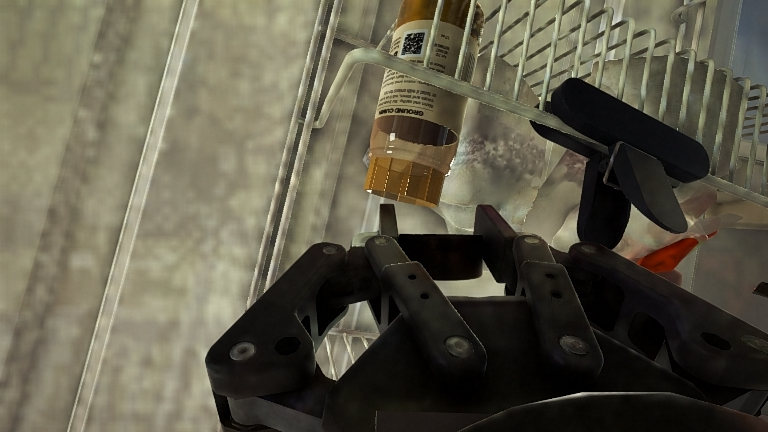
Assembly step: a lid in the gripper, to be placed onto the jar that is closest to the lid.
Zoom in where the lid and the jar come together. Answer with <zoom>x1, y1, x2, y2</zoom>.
<zoom>320, 100, 570, 350</zoom>
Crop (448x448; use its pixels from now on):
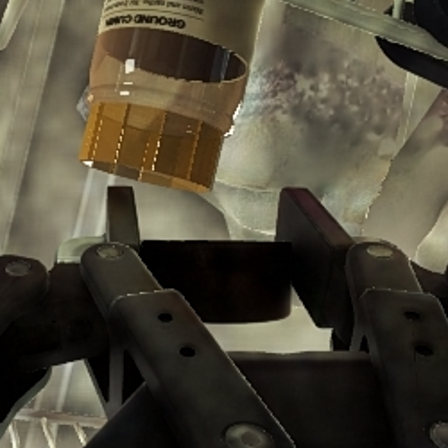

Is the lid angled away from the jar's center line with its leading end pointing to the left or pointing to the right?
Left

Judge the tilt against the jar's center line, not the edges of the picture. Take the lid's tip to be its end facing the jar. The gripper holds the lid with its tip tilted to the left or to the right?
The tip is tilted to the left.

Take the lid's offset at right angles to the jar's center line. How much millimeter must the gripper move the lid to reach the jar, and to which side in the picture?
21 mm to the left

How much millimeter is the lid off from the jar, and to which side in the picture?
21 mm to the right

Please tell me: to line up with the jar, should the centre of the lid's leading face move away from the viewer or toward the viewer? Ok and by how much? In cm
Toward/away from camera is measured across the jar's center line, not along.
Hard to tell from this view: probably between 1.1 cm toward and 0.7 cm away. I'd look again from closer, or from another side.
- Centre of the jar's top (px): (145, 177)
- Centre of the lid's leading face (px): (207, 240)
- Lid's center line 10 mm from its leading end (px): (207, 277)
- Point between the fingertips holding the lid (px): (203, 216)
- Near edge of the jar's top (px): (142, 168)
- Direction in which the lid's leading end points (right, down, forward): [0.01, -1.00, 0.05]
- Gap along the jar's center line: 1.4 cm
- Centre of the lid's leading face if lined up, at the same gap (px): (134, 224)
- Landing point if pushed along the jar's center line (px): (218, 191)
